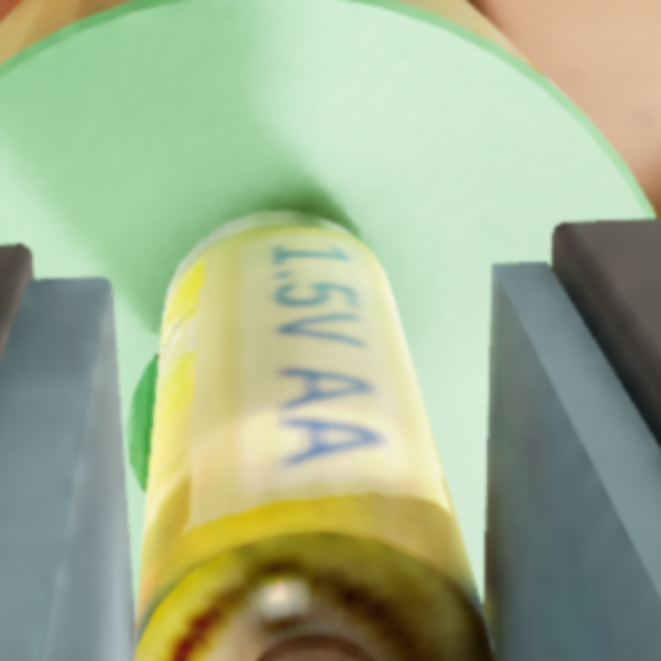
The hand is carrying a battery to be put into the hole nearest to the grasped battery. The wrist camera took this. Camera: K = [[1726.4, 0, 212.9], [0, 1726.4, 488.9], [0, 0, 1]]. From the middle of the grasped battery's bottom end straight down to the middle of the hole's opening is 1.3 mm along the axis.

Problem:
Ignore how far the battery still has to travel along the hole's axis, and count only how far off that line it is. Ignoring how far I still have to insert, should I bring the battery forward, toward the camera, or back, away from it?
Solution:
I should bring it back.
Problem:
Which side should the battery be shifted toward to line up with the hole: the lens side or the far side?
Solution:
the far side
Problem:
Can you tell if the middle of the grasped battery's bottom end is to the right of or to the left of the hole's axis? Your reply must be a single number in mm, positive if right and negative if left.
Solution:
2.1
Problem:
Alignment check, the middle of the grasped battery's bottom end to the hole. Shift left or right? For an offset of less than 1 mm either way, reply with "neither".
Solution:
Left
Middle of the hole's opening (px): (259, 433)
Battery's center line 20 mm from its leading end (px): (291, 445)
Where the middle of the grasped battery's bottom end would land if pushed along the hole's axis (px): (277, 312)
